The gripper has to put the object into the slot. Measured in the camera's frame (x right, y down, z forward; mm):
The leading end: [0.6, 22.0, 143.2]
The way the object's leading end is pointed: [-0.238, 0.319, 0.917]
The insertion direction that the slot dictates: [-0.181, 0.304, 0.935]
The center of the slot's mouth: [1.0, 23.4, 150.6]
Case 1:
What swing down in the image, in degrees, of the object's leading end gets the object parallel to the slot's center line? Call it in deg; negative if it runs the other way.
-1.1
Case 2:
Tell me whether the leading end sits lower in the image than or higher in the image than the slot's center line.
Lower
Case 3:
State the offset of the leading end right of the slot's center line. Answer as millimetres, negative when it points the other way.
-2
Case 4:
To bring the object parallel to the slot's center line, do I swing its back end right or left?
Left
